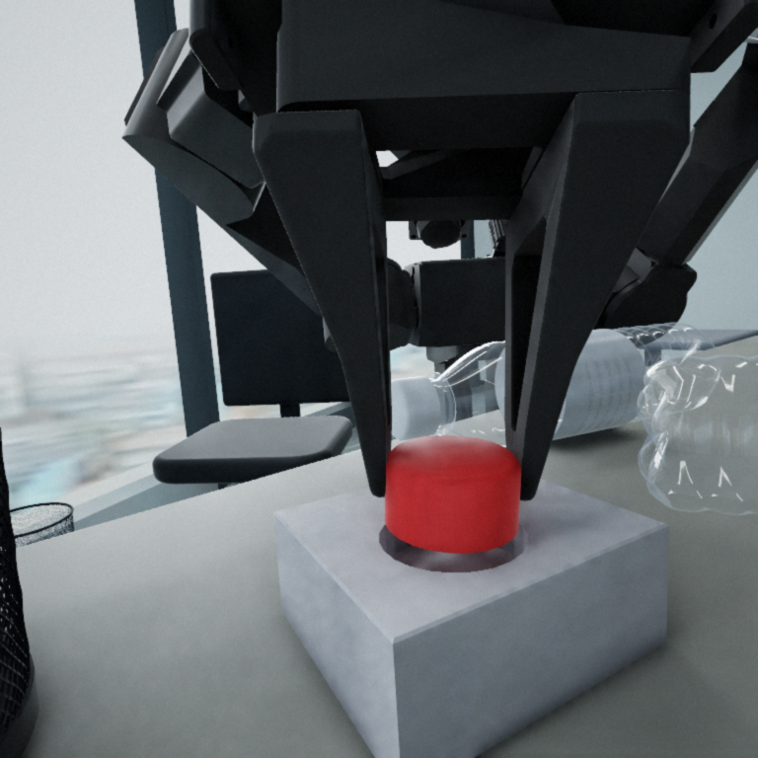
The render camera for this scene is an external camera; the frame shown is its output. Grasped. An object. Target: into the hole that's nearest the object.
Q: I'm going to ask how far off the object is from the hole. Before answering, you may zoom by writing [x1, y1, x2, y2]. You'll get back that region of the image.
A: [290, 390, 590, 690]
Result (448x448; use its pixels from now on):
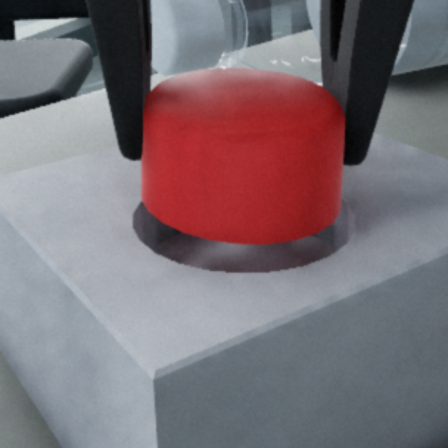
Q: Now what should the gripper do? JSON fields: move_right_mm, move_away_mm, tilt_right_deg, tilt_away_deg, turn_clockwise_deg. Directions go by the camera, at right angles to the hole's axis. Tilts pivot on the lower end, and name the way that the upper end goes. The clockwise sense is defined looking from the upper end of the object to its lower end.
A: {"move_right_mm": 0.2, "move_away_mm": -0.6, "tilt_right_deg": -4, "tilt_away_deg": 1, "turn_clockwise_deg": 0}
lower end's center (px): x=239, y=193
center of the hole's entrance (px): x=241, y=215
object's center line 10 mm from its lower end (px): x=240, y=131
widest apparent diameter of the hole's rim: 223 px
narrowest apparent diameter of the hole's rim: 102 px
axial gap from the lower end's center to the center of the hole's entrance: 3.3 mm
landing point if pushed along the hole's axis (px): x=240, y=213
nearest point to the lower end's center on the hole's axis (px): x=240, y=194
